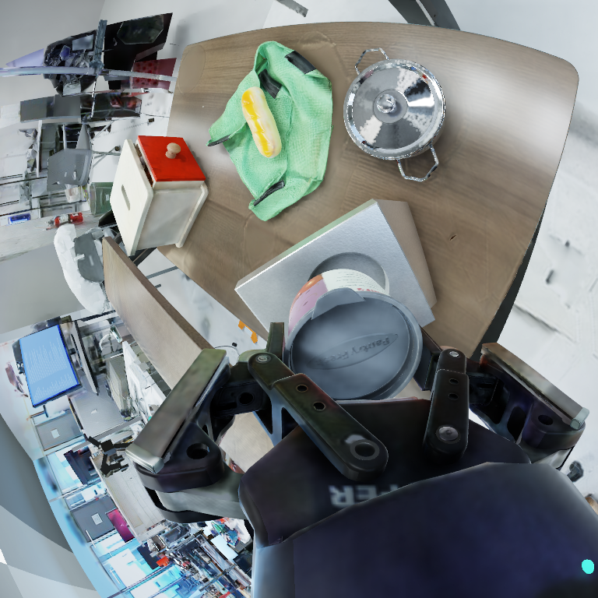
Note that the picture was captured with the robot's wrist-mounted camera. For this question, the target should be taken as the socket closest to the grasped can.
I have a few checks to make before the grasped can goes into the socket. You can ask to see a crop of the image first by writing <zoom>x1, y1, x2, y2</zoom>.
<zoom>230, 200, 440, 410</zoom>
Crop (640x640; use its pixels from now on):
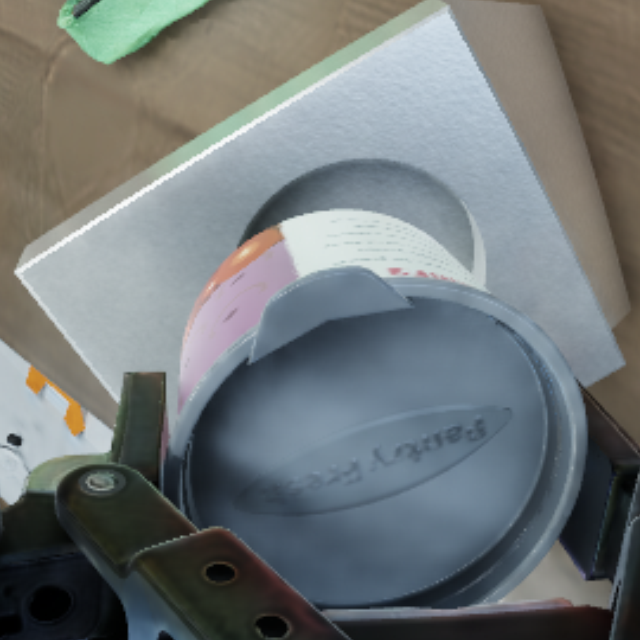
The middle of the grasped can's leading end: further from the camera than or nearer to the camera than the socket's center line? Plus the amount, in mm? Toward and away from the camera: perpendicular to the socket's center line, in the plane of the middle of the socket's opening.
8.7 mm nearer
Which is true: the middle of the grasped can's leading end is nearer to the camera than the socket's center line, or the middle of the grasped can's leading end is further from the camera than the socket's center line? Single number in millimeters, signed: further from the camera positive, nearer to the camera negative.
-8.7
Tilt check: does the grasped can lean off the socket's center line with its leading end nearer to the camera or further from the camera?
further
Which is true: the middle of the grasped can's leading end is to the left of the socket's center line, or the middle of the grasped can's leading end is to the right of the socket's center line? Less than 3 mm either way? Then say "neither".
left
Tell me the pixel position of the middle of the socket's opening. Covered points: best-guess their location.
(360, 284)
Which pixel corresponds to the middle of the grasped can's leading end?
(333, 355)
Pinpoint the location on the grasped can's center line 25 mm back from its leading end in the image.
(354, 411)
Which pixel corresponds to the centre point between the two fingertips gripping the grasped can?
(347, 404)
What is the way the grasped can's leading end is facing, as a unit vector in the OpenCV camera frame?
[-0.03, -0.35, 0.94]
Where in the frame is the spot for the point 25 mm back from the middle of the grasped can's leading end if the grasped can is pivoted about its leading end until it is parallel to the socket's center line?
(349, 422)
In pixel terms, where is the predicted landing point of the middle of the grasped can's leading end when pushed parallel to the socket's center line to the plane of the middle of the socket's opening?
(312, 265)
